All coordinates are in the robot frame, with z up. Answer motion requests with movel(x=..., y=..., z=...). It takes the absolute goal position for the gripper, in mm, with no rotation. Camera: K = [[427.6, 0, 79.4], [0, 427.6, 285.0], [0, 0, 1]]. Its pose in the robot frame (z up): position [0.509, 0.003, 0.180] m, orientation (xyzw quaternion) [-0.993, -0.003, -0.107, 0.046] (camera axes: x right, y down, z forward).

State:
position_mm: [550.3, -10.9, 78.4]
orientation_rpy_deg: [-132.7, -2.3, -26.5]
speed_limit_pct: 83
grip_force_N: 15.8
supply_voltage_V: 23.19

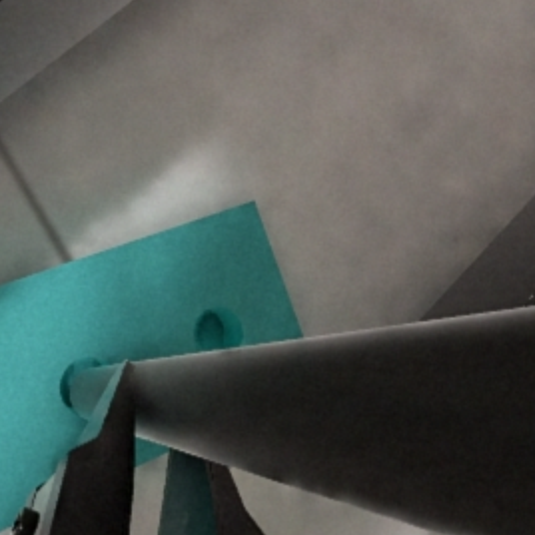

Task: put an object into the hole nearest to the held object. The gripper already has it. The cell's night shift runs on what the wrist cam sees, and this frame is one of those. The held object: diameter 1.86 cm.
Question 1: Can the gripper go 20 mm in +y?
movel(x=550.3, y=9.1, z=78.4)
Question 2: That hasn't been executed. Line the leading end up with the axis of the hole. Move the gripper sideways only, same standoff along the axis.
movel(x=550.1, y=-9.5, z=78.4)
